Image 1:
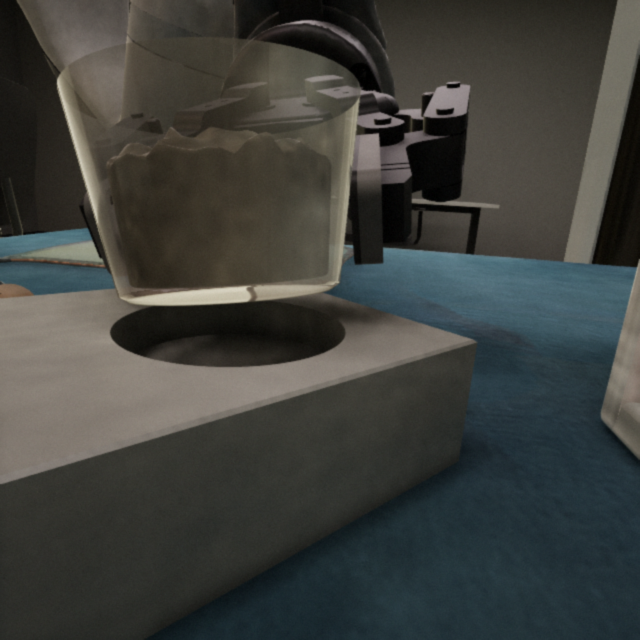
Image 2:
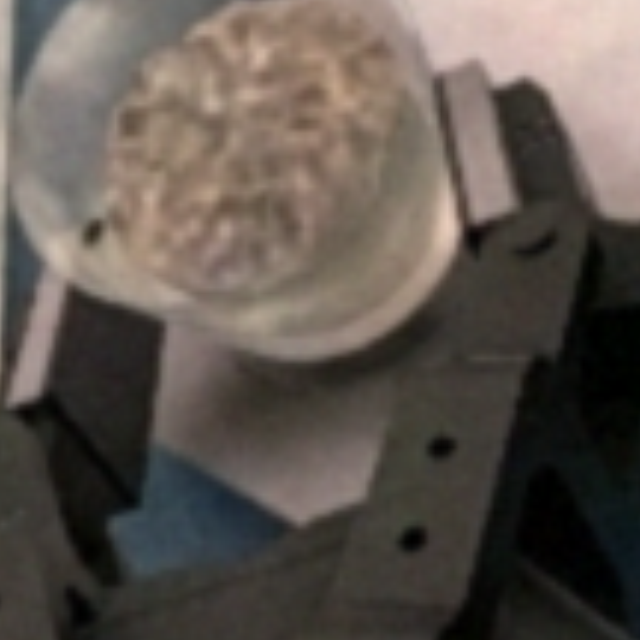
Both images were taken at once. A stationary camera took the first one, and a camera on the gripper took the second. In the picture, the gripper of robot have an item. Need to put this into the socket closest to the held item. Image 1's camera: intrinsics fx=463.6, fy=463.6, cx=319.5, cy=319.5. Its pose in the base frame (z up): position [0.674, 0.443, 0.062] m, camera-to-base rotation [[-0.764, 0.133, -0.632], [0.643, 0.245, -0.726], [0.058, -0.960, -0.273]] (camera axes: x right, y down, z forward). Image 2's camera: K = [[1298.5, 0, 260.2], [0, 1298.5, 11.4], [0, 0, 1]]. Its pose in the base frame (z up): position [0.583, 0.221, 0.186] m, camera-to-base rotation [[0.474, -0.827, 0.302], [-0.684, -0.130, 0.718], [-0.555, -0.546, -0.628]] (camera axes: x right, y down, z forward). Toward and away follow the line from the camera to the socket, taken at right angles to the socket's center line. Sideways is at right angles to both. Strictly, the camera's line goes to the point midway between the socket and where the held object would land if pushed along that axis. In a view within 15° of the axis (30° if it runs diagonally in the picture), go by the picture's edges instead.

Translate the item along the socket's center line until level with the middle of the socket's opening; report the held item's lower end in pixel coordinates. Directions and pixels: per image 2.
(345, 232)

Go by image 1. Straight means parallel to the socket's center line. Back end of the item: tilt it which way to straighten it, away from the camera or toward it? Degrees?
Toward the camera, 8°

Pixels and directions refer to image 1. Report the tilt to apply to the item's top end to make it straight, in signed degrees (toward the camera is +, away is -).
+8°

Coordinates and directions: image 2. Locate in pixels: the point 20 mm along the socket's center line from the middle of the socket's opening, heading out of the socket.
(276, 171)

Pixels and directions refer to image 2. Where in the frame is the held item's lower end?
(321, 211)

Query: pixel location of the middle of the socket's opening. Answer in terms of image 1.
(233, 324)

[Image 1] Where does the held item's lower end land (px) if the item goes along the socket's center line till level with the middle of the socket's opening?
(233, 324)

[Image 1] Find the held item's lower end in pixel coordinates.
(233, 293)

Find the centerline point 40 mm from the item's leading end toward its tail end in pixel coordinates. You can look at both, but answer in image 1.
(218, 103)

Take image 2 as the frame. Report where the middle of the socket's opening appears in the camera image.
(345, 231)

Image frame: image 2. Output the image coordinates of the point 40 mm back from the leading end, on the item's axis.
(200, 88)

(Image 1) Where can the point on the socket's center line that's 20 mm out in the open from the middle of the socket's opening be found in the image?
(233, 235)

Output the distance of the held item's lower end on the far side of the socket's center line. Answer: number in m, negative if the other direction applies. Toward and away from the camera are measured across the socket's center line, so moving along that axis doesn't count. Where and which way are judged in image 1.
0.000

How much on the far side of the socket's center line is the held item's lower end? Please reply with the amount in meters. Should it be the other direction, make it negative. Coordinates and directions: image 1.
0.000
